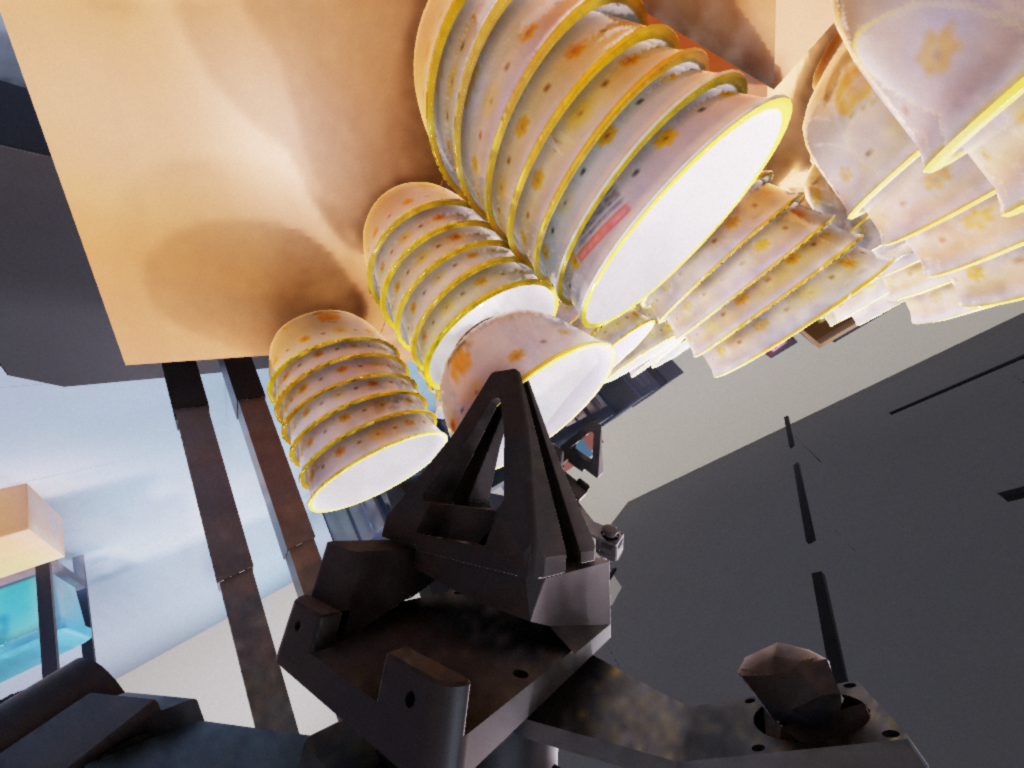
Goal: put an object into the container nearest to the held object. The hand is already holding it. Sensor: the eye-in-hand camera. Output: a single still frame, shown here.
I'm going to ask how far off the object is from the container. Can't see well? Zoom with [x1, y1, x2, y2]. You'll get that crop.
[300, 220, 580, 500]
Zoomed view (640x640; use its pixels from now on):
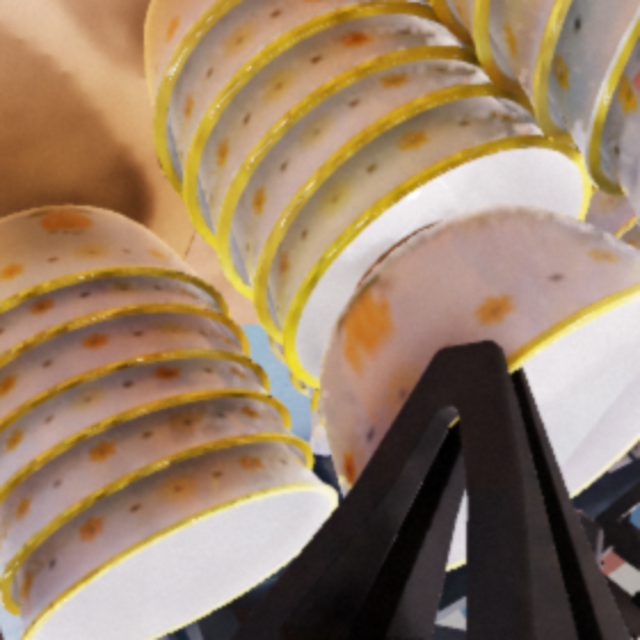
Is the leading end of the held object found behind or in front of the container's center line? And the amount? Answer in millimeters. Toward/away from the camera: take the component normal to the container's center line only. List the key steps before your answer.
Leading end at [428, 293], container at [449, 281]
Gap along the axis ≈ 6.4 mm
Pushed straight in, it lands at [417, 278]
Its miss has a component of 20.4 px toward the viewer
Scale that way ≈ 1.36 px/mm
Offset = 20.4 / 1.36 = 15.0 mm
So: 15.0 mm in front
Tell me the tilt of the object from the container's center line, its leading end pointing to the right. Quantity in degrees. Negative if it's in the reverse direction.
-4
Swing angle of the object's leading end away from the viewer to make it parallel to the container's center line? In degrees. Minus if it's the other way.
-8
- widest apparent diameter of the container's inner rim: 338 px
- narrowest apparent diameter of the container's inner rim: 151 px
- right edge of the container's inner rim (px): [584, 185]
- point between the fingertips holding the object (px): [479, 353]
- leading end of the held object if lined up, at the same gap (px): [459, 295]
